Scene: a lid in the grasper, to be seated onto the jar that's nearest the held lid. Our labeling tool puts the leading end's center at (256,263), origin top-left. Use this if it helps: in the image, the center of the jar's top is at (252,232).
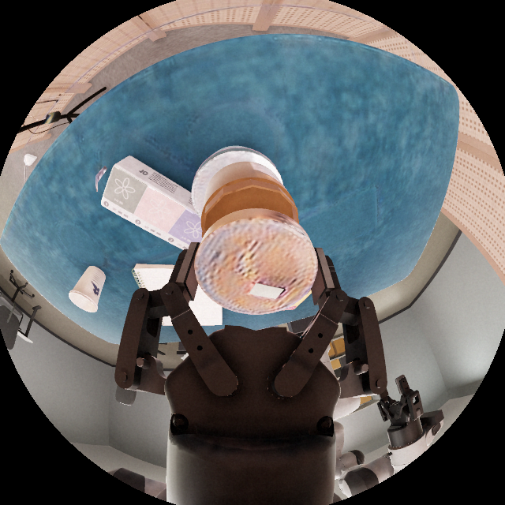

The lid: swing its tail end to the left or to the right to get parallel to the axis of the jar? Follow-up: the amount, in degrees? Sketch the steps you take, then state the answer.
Leading end at (256,263)
10 mm back along its center line: (256,272)
If it were straight, that would be at (258,273)
The difference has a component of 1.7 px to the left
At about 1.47 px/mm, that's 1.7 / 1.47 = 1.2 mm
Its tail end leans asin(1.2 / 10) = 7° that way, so its leading end points to the right
Final answer: 7° right
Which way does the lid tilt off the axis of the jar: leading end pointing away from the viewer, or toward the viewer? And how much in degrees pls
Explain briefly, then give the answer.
If it were straight, the lid would be seen about 47° from end-on
It's seen about 37° from end-on
Its tail end leans 47 - 37 = 10° toward the viewer, so its leading end points away from the viewer
Final answer: 10° away
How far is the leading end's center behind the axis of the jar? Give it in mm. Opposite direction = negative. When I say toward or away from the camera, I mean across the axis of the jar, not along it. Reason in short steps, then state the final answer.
Leading end at (256,263), jar at (252,232)
Gap along the axis ≈ 20.7 mm
Pushed straight on, it lands at (252,244)
Its miss has a component of 12.2 px away from the viewer
Scale that way ≈ 0.99 px/mm
Offset = 12.2 / 0.99 = 12.3 mm
Final answer: 12.3
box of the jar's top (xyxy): [202, 185, 299, 266]
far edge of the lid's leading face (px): (263,301)
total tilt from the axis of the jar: 13°
